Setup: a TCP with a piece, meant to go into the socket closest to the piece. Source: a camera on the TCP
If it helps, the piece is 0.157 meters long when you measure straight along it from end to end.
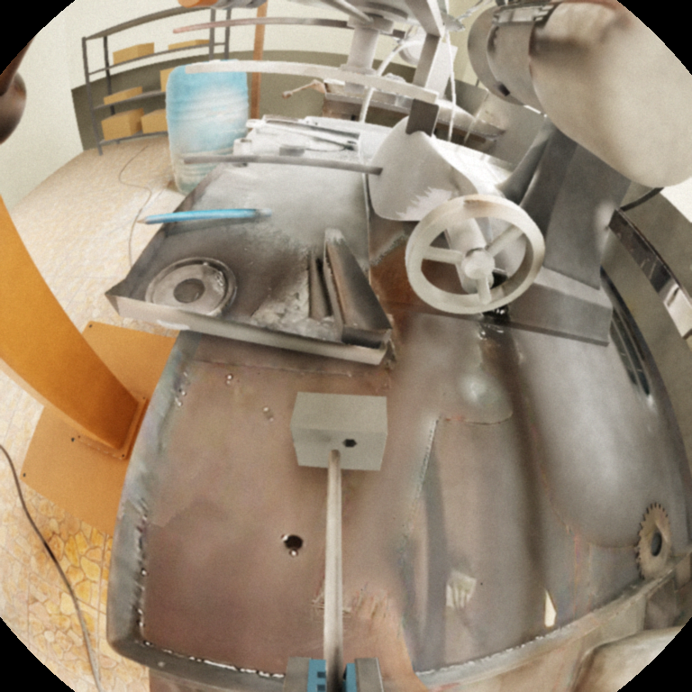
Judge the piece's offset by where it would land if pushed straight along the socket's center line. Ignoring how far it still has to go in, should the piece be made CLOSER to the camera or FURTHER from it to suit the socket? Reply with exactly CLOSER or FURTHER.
FURTHER
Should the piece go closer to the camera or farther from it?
Farther
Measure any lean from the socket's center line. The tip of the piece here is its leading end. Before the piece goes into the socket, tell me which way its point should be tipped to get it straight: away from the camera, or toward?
Toward
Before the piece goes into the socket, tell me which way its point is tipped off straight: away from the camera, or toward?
Away
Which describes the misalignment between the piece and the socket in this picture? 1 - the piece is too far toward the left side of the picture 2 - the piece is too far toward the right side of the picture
1
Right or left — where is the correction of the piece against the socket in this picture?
Right
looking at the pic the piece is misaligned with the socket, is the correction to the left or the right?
to the right
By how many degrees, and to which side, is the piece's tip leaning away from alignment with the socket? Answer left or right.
4.1 degrees, left
